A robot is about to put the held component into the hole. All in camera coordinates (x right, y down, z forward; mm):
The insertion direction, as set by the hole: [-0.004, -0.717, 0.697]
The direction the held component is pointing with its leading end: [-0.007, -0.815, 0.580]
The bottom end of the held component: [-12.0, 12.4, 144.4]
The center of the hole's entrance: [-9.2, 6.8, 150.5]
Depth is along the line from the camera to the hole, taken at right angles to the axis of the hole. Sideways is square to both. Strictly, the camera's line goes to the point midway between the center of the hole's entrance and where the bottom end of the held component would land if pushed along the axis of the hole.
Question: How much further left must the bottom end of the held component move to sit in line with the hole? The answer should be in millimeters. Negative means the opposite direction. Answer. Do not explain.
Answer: -3

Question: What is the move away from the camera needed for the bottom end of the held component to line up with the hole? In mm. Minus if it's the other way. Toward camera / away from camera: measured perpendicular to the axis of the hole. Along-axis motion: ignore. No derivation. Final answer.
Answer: 0

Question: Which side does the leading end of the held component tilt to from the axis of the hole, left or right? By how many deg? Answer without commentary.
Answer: 1 deg left

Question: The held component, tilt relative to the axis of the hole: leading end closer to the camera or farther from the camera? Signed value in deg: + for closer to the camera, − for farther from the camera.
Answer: 9
